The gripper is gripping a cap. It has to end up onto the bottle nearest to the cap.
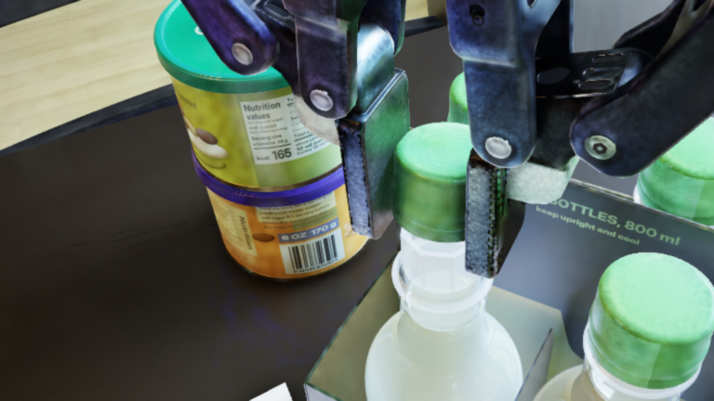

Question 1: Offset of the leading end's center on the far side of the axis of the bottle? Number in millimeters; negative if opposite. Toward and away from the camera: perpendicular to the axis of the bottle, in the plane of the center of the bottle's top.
3.1

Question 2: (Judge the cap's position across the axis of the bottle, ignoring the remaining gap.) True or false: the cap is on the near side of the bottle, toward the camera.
False

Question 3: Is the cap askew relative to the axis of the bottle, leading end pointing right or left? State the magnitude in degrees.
Left, 3 deg

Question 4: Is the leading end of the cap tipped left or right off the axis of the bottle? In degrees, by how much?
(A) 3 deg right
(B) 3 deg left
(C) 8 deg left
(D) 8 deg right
B

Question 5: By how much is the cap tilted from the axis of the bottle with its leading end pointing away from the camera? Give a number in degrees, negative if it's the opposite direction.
-8

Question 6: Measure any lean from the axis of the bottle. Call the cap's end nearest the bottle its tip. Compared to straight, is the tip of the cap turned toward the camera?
Yes

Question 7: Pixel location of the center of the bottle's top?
(441, 226)

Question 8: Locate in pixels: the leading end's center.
(444, 208)

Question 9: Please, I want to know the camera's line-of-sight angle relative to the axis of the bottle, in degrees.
42 deg

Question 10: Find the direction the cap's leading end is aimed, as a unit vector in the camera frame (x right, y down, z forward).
[0.02, 0.78, 0.62]

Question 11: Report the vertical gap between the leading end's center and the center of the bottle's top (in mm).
3.1 mm

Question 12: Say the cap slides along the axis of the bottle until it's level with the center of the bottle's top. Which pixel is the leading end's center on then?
(444, 216)
